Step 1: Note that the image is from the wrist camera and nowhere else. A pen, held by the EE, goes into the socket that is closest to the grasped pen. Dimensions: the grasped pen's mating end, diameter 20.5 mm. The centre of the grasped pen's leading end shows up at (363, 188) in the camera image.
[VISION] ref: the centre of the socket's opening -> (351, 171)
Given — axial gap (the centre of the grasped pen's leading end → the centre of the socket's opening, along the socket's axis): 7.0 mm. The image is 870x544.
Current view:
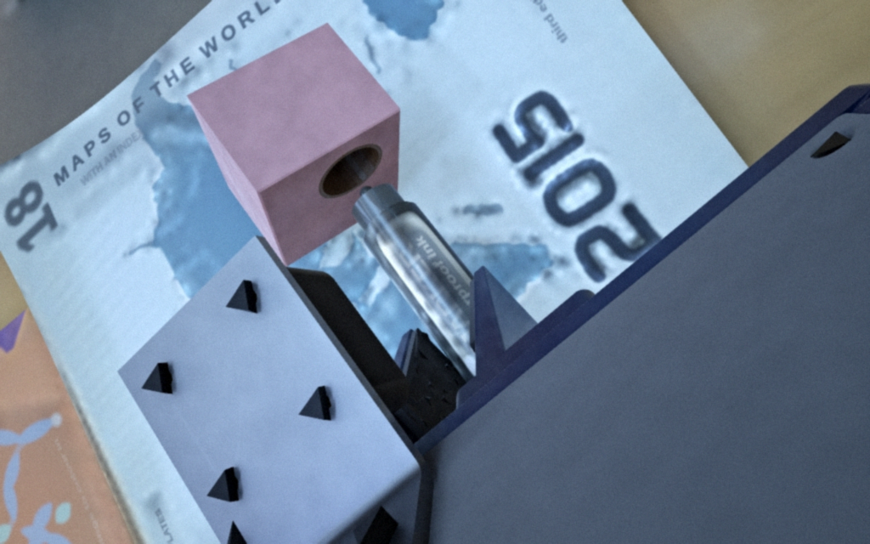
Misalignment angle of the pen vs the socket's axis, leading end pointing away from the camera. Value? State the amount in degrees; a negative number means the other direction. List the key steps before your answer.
Leading end at (363, 188)
50 mm back along its center line: (455, 308)
If it were straight, that would be at (458, 308)
The difference has a component of 1.9 px towards the camera
At about 0.67 px/mm, that's 1.9 / 0.67 = 2.8 mm
Its back end leans asin(2.8 / 50) = 3° that way, so its leading end points away from the camera
Answer: 3
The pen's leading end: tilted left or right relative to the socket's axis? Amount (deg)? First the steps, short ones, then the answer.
Leading end at (363, 188)
50 mm back along its center line: (455, 308)
If it were straight, that would be at (458, 308)
The difference has a component of 2.2 px left
At about 3.36 px/mm, that's 2.2 / 3.36 = 0.7 mm
Its back end leans asin(0.7 / 50) = 1° that way, so its leading end points right
Answer: 1° right
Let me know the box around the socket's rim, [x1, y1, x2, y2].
[322, 147, 378, 195]
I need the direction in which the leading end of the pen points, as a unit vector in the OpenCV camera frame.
[-0.58, -0.75, 0.31]
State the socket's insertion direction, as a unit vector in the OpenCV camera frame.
[-0.60, -0.76, 0.26]
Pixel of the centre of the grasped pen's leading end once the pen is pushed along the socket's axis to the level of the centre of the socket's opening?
(350, 172)
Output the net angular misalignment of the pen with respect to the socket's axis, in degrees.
3
